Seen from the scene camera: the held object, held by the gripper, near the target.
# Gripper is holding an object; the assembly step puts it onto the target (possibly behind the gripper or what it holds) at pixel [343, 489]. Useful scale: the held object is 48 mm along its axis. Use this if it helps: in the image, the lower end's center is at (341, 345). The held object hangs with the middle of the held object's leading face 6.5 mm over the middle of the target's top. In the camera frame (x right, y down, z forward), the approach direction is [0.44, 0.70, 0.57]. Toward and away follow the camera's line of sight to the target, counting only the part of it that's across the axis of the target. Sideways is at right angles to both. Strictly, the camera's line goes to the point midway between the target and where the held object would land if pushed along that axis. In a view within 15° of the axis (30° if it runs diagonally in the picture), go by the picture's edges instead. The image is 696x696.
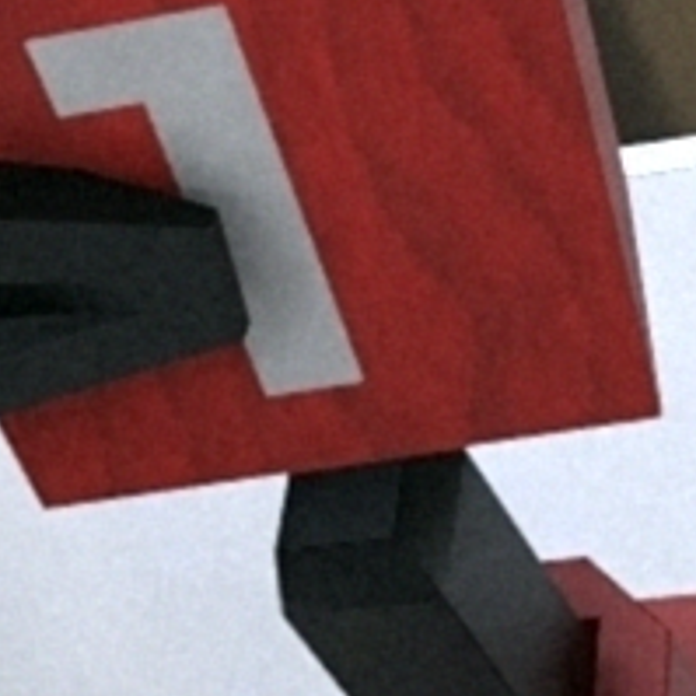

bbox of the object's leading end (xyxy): [42, 185, 664, 513]
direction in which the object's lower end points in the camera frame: [0.26, 0.72, 0.65]
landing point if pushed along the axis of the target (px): (381, 403)
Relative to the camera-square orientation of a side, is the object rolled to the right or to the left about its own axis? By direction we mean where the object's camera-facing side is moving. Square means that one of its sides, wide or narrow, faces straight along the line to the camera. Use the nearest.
left
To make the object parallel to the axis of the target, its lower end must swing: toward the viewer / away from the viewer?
toward
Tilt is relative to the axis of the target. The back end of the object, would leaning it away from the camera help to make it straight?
Yes
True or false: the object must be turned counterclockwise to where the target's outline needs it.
False
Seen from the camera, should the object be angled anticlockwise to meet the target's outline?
No
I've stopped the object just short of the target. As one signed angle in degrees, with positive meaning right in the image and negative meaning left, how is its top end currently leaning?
9°
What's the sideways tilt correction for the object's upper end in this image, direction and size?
Left, 9°
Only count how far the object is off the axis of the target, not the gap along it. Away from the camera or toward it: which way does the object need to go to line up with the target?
toward
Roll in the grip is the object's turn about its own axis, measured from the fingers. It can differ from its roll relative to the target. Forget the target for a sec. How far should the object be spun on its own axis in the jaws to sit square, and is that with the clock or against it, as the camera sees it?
13 degrees with the clock
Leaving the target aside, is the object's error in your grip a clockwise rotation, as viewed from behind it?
No
